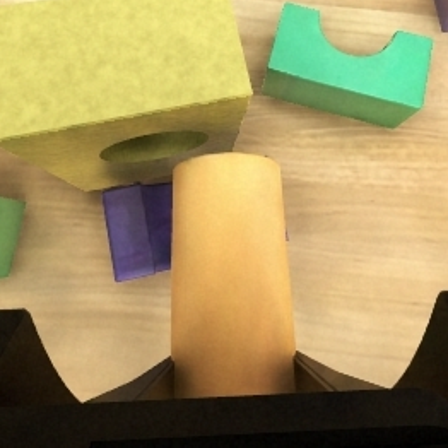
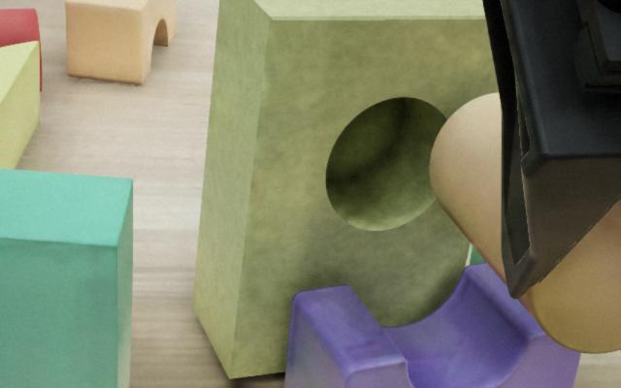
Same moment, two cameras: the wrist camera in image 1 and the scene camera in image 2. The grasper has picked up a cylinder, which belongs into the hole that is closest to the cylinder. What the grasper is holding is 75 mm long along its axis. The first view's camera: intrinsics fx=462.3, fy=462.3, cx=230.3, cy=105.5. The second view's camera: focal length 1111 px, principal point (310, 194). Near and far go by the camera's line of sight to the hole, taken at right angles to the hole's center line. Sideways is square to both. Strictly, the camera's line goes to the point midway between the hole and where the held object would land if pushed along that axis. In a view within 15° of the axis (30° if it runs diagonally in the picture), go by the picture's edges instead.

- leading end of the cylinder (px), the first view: (226, 168)
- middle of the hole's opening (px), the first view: (155, 147)
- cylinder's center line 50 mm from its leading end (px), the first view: (229, 321)
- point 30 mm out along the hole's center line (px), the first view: (168, 228)
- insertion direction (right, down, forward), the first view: [-0.21, -0.94, 0.28]
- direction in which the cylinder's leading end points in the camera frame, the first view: [-0.03, -0.91, 0.41]
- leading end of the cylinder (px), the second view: (492, 160)
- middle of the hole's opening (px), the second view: (391, 165)
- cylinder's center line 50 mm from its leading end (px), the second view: (563, 228)
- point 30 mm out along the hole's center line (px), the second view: (438, 215)
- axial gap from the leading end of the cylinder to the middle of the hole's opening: 14.3 mm
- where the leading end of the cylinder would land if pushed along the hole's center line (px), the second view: (468, 139)
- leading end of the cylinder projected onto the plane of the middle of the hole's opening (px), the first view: (218, 131)
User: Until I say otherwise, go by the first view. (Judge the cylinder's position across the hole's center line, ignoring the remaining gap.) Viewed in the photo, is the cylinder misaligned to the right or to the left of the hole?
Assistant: Right
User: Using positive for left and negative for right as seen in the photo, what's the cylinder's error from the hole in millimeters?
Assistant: -24.2 mm
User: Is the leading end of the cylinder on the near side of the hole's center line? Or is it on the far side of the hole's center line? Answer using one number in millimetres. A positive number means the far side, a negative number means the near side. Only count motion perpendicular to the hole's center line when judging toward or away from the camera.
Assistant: -7.0
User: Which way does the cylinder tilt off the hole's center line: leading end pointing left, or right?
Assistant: right
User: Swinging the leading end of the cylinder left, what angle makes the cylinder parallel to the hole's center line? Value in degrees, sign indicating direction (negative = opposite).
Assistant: 10.7
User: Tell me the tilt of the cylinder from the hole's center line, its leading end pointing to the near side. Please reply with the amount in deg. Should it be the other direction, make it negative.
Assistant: -7.1
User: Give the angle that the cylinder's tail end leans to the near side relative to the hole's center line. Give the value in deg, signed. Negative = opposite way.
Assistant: 7.1
